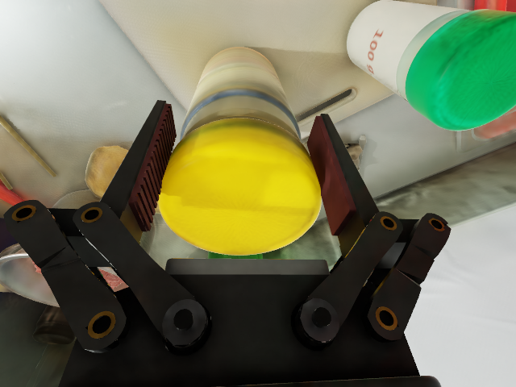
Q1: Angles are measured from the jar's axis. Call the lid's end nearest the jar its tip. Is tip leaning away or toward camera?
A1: toward
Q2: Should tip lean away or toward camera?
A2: away
